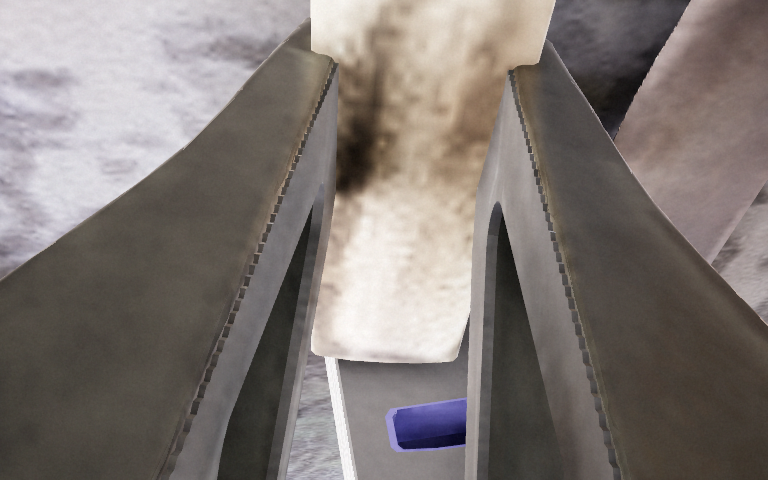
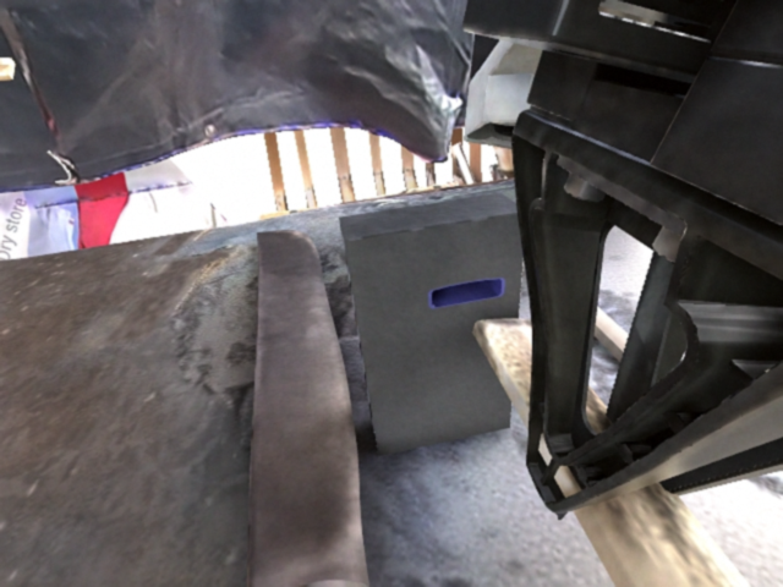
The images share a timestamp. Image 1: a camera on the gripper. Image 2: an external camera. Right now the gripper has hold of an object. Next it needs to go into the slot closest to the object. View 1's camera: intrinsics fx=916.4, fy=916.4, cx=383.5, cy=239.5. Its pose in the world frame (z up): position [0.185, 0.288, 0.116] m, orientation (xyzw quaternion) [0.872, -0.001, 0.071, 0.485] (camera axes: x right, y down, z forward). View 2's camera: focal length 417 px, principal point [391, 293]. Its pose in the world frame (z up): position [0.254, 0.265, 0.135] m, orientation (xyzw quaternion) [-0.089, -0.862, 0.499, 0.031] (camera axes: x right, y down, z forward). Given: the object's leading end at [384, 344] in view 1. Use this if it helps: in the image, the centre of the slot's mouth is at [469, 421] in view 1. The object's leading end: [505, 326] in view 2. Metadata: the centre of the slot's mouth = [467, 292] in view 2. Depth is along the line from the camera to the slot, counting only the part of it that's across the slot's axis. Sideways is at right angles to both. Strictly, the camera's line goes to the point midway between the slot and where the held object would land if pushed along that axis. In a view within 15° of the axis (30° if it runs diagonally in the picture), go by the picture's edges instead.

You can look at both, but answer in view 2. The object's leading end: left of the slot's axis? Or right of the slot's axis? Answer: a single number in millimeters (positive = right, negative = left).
+3.5

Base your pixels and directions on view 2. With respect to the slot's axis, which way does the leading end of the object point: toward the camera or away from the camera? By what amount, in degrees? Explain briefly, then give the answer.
Leading end at [505, 326]
50 mm back along its center line: [596, 459]
If it were straight, that would be at [599, 451]
The difference has a component of 5.2 px away from the camera
At about 2.54 px/mm, that's 5.2 / 2.54 = 2.0 mm
Its tail end leans asin(2.0 / 50) = 2° that way, so its leading end points toward the camera
Answer: 2 deg toward

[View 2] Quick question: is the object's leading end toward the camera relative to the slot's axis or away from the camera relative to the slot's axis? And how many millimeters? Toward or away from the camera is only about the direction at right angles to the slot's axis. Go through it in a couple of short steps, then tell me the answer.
View 2: leading end at [505, 326], slot at [467, 292]
View 1: leading end at [384, 344], slot at [469, 421]
Let g be the gap along the axis, d the offset away from view 2's camera, and s the offset to the right in view 2
s ≈ 3.5 mm
In view 2 it looks 15.9 mm out along the axis: 0.59 g + 0.81 d - 0.02 s = 15.9
In view 1 it looks -16.1 mm across the axis (right is positive): -0.9 d - 0.43 s = -16.1
Solving: g = 4.8 mm, d = 16.2 mm
Answer: 16.2 mm away

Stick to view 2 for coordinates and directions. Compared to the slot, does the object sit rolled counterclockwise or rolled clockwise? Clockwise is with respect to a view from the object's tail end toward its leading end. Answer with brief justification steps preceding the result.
Across its leading end, its midline runs from [473, 326] to [536, 325]
Matched to the slot, that would run from [472, 332] to [537, 320]
So it's rolled about 12° clockwise
Answer: Clockwise

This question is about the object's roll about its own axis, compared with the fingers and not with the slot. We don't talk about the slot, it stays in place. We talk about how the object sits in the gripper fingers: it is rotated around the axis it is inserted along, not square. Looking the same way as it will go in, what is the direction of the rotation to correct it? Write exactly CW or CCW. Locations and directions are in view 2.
CW

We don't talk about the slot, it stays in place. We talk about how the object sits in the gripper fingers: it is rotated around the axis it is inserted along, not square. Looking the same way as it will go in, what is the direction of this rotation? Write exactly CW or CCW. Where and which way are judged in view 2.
CCW

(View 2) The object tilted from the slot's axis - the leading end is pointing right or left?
Right

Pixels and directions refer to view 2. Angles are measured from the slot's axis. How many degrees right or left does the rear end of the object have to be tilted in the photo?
2° right.

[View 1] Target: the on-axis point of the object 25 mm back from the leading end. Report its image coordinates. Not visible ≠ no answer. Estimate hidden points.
[397, 251]

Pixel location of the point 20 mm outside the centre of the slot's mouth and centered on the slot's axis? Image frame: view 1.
[491, 366]

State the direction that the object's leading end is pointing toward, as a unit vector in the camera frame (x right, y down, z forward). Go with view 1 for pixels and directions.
[-0.06, 0.57, 0.82]

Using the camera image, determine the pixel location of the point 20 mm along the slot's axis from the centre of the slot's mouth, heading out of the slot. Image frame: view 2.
[491, 327]

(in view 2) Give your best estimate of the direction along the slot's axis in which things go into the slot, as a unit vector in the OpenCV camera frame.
[-0.18, -0.49, 0.85]

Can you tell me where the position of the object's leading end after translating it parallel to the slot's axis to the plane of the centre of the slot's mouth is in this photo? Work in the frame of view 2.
[499, 318]

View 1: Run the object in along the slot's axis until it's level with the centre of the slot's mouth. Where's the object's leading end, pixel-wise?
[382, 358]
